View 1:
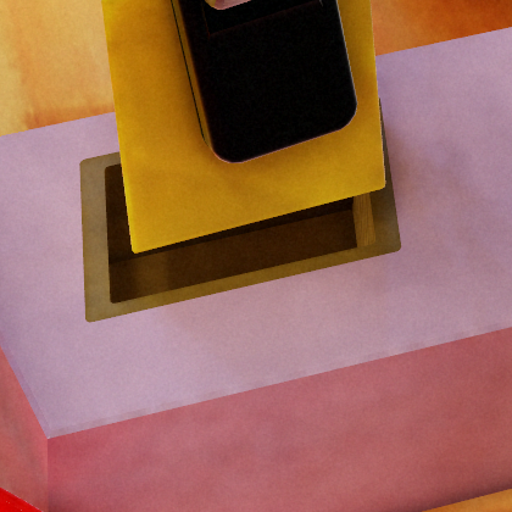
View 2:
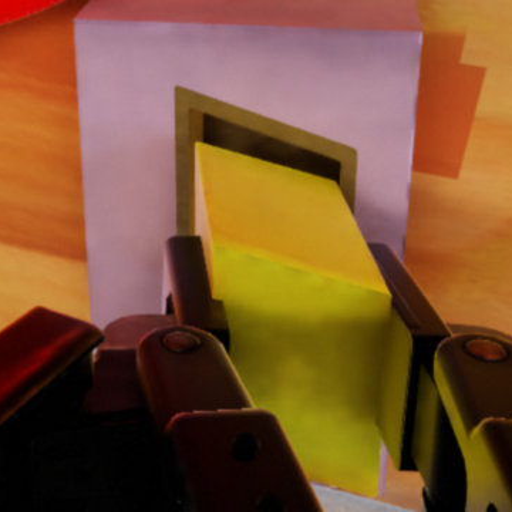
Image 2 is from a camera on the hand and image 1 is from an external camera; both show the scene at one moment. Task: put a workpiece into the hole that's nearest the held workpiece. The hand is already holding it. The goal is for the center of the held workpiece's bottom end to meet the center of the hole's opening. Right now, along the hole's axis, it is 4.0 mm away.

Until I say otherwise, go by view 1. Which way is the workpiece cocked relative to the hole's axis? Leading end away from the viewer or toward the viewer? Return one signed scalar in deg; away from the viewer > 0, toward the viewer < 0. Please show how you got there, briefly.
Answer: If it were straight, the workpiece would be seen about 51° from end-on
It's seen about 63° from end-on
Its back end leans 63 - 51 = 12° away from the viewer, so its leading end points toward the viewer
Answer: -12
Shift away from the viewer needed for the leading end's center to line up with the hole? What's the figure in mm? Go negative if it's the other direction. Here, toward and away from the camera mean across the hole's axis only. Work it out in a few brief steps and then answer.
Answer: View 1: leading end at [256, 175], hole at [238, 204]
View 2: leading end at [263, 249], hole at [262, 225]
Let g be the gap along the axis, d the offset away from view 1's camera, and s the offset to the right in view 1
s ≈ 2.4 mm
In view 1 it looks 4.2 mm out along the axis: 0.78 g + 0.63 d = 4.2
In view 2 it looks 1.1 mm across the axis (right is positive): 0.97 d - 0.26 s = 1.1
Solving: g = 3.9 mm, d = 1.8 mm
Answer: -1.8
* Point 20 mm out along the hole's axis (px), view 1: [242, 94]
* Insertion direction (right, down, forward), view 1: [-0.03, 0.75, 0.66]
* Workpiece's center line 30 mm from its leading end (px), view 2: [289, 341]
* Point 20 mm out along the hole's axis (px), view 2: [252, 282]
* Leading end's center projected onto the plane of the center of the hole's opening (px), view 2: [265, 238]
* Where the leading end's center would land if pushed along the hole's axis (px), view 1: [255, 197]
